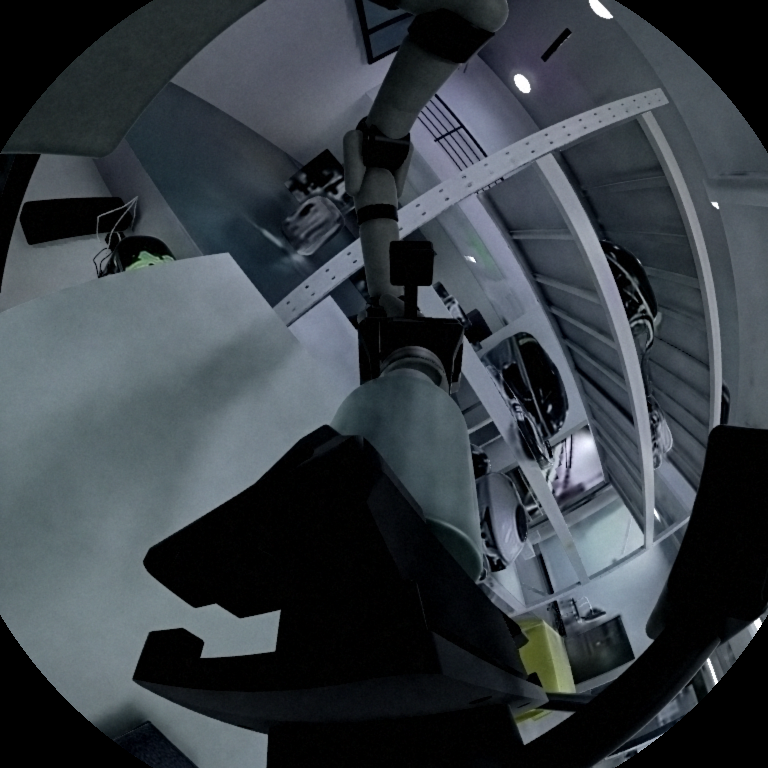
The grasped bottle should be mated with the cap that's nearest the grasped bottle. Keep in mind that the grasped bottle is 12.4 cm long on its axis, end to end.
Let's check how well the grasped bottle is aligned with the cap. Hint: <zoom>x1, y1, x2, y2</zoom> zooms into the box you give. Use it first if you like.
<zoom>290, 340, 490, 540</zoom>
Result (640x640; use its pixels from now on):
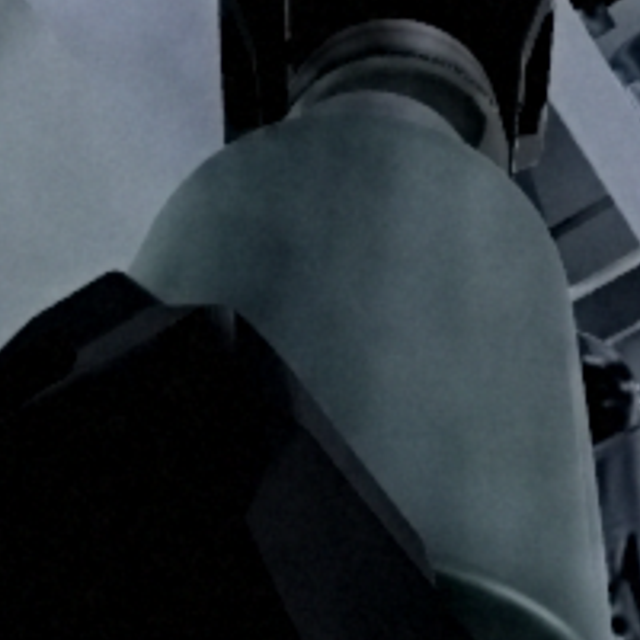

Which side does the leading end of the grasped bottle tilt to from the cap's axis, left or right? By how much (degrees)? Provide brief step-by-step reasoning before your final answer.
Leading end at (372, 185)
50 mm back along its center line: (348, 333)
If it were straight, that would be at (369, 324)
The difference has a component of 21.1 px left
At about 6.23 px/mm, that's 21.1 / 6.23 = 3.4 mm
Its back end leans asin(3.4 / 50) = 4° that way, so its leading end points right
=> 4° right

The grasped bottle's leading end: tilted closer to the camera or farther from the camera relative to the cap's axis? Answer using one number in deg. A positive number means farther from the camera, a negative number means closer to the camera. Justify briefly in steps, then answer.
If it were straight, the grasped bottle would be seen about 26° from end-on
It's seen about 29° from end-on
Its back end leans 29 - 26 = 3° farther from the camera, so its leading end points closer to the camera
=> -3
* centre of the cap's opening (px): (392, 167)
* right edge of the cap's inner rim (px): (500, 166)
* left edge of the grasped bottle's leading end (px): (270, 182)
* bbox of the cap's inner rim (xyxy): [285, 65, 498, 259]
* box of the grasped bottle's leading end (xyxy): [271, 90, 474, 271]
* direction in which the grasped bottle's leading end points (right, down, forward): [0.14, -0.44, 0.89]
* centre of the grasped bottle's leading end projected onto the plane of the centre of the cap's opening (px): (372, 157)
